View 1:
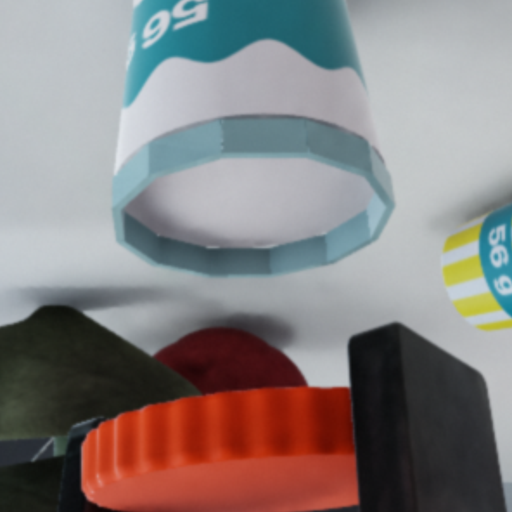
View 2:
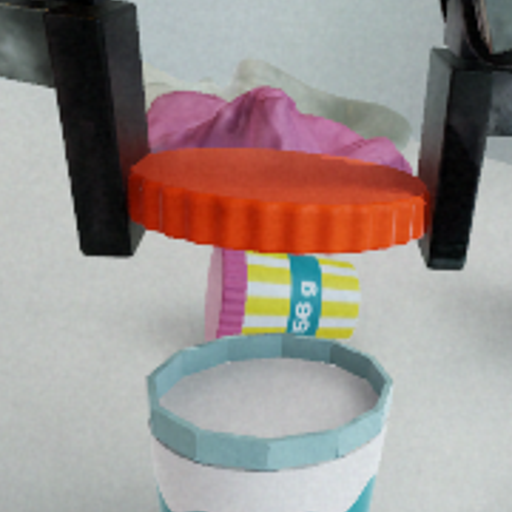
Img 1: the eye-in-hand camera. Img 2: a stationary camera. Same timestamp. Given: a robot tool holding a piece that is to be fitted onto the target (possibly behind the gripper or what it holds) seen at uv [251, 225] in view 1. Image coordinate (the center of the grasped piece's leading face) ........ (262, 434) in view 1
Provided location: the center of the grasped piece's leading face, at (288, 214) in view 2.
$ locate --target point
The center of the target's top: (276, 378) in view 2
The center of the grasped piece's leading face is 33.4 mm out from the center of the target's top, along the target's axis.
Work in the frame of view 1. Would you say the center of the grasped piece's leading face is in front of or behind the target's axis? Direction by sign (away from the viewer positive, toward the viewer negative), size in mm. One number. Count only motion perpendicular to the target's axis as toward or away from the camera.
1

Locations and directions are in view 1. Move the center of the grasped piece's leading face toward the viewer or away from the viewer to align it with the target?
Toward

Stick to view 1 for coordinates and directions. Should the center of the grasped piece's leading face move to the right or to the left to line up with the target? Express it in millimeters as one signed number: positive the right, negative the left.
0

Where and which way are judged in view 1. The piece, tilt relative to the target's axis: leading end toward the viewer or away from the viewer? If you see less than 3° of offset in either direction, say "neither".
neither

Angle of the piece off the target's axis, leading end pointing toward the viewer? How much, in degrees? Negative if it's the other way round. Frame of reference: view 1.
0
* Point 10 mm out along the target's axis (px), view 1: (254, 282)
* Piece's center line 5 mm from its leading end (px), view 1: (265, 470)
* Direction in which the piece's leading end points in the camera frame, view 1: [-0.05, -0.89, 0.46]
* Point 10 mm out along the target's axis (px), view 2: (278, 332)
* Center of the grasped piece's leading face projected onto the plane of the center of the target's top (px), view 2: (281, 377)
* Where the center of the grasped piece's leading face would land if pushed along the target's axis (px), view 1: (249, 228)
